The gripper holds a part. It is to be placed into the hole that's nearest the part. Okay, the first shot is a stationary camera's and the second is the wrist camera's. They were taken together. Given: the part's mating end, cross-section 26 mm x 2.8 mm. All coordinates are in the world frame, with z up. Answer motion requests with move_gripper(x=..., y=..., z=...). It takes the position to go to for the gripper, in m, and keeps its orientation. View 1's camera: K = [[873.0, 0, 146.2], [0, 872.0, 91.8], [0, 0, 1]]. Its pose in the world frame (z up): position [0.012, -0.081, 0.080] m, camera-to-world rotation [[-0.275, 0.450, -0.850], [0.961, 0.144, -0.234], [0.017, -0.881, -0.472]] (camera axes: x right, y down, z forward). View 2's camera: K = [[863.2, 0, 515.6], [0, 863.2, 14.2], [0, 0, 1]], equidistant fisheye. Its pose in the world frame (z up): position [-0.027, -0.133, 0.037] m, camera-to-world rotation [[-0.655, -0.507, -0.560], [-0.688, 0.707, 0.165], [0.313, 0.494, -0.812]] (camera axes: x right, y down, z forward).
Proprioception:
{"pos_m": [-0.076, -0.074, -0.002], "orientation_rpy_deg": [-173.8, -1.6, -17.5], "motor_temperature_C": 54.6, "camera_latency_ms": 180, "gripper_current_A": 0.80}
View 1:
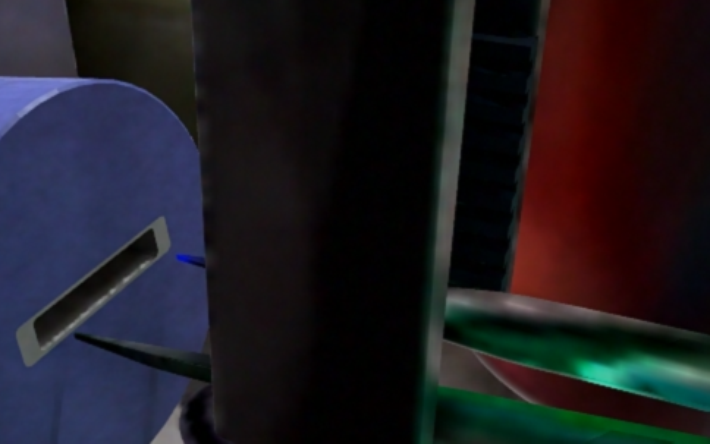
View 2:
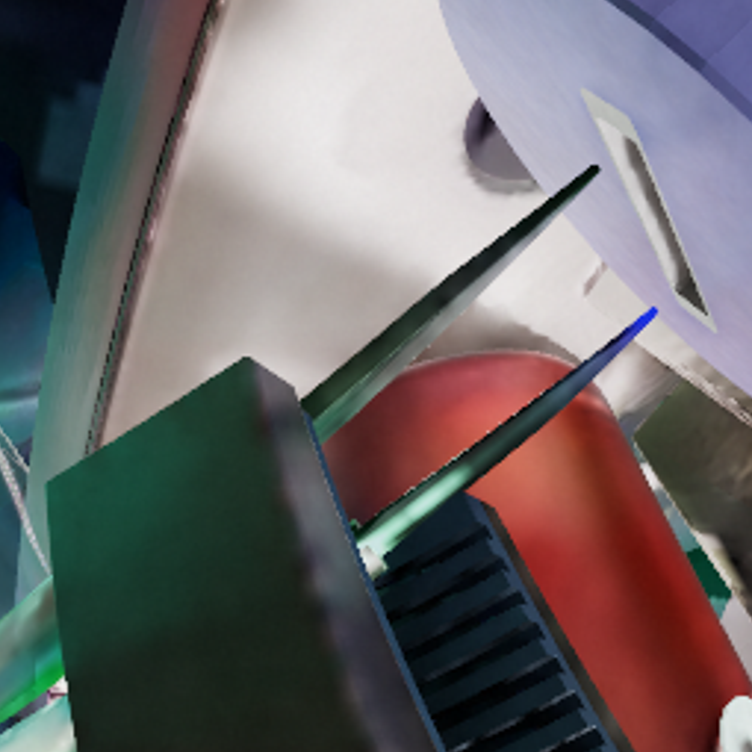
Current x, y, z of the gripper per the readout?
[-0.076, -0.074, -0.002]
